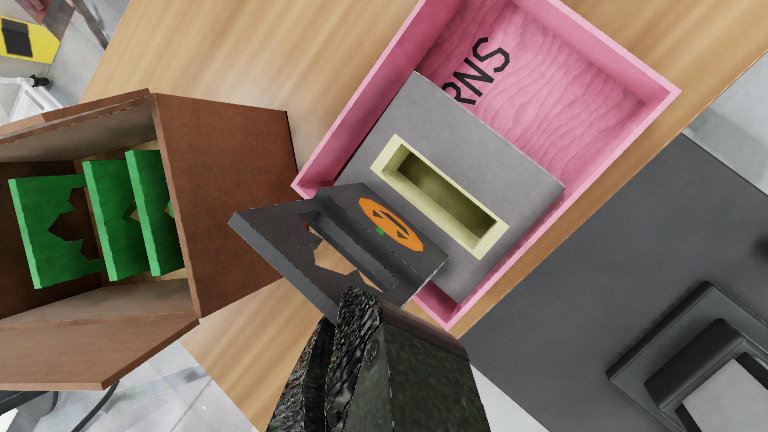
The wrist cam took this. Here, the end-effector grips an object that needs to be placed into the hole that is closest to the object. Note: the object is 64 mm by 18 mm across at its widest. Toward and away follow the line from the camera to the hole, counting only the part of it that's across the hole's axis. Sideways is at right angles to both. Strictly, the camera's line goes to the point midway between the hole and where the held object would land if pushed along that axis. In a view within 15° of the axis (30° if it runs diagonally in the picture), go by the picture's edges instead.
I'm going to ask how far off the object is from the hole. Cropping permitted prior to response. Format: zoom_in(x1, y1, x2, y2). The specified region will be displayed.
zoom_in(250, 92, 590, 432)
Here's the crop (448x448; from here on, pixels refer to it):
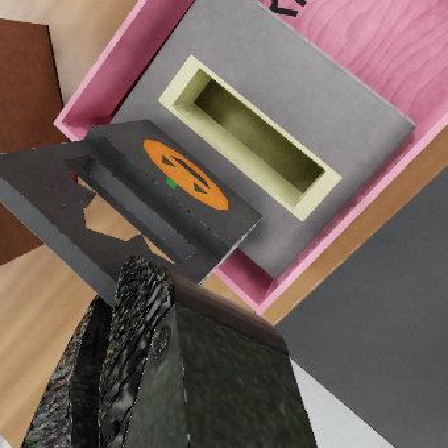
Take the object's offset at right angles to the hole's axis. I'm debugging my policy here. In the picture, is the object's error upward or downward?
Downward
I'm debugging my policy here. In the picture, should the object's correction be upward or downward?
Upward
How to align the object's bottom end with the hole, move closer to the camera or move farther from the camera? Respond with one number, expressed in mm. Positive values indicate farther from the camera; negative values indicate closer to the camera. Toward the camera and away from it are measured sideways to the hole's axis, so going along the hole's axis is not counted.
-29.5
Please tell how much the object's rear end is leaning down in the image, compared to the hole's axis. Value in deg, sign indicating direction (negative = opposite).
-1
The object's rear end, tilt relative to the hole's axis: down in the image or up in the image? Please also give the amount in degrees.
up, 1°
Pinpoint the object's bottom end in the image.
(191, 182)
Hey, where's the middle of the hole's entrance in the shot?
(246, 137)
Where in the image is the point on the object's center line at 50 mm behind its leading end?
(146, 203)
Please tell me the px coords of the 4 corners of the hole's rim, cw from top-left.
(199, 67), (326, 170), (293, 208), (171, 106)
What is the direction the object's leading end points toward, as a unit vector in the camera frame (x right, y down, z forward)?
[0.34, -0.12, 0.93]
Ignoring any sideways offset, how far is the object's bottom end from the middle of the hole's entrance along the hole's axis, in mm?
Can't tell exactly when looking along the axis: about 0 to 10 mm. A look from the side would settle it.
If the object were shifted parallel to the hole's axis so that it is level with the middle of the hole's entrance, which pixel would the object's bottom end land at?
(193, 181)
